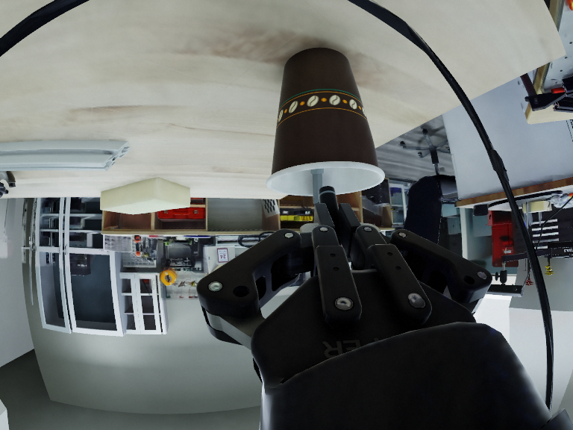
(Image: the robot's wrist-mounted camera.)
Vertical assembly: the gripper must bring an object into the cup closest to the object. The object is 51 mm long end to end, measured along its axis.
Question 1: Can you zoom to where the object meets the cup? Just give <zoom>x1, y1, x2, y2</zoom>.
<zoom>250, 70, 470, 290</zoom>
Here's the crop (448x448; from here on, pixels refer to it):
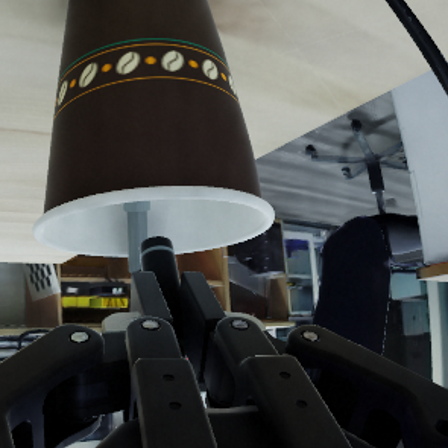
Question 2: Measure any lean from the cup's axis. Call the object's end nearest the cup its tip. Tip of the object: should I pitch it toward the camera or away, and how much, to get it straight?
Toward, 24°
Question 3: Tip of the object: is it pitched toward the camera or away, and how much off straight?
Away, 24°
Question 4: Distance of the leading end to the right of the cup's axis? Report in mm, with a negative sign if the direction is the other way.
0.2
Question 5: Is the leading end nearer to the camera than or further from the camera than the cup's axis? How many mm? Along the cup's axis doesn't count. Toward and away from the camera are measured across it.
Hard to tell from this view: probably between 3.0 mm nearer and 8.0 mm further. A closer look or another angle would help.
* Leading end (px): [155, 246]
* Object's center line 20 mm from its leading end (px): [162, 292]
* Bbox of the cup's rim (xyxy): [41, 199, 266, 255]
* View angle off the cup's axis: 77 degrees
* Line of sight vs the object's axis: 54 degrees
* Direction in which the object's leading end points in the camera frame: [-0.03, -0.86, 0.51]
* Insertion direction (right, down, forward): [-0.04, -0.99, 0.12]
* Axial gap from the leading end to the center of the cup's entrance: 3.8 mm
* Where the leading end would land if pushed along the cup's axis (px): [155, 236]
